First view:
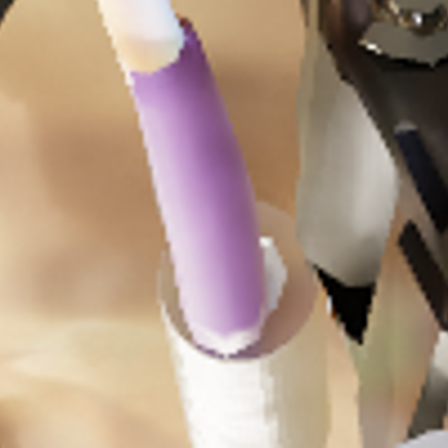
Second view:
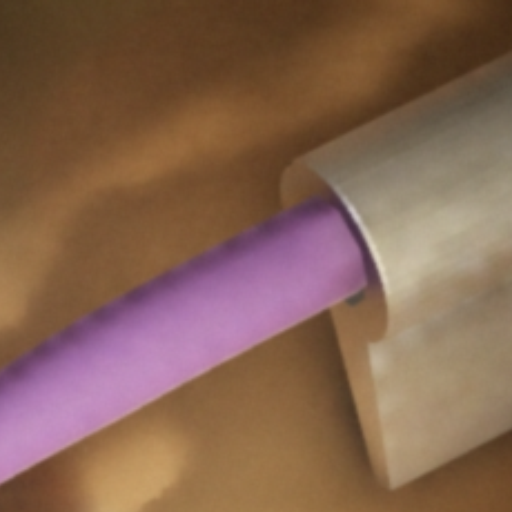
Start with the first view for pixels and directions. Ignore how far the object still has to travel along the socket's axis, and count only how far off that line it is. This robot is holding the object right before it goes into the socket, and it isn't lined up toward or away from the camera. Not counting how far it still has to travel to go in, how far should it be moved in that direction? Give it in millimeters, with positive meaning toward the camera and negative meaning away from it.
-4.8 mm

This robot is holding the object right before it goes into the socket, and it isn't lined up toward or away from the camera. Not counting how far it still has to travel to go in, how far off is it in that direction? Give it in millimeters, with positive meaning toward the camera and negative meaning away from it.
+4.8 mm

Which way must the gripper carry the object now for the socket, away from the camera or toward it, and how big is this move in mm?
Away from the camera, 4.8 mm.

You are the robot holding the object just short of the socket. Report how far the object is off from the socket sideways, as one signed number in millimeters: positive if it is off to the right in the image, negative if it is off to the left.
-2.6 mm
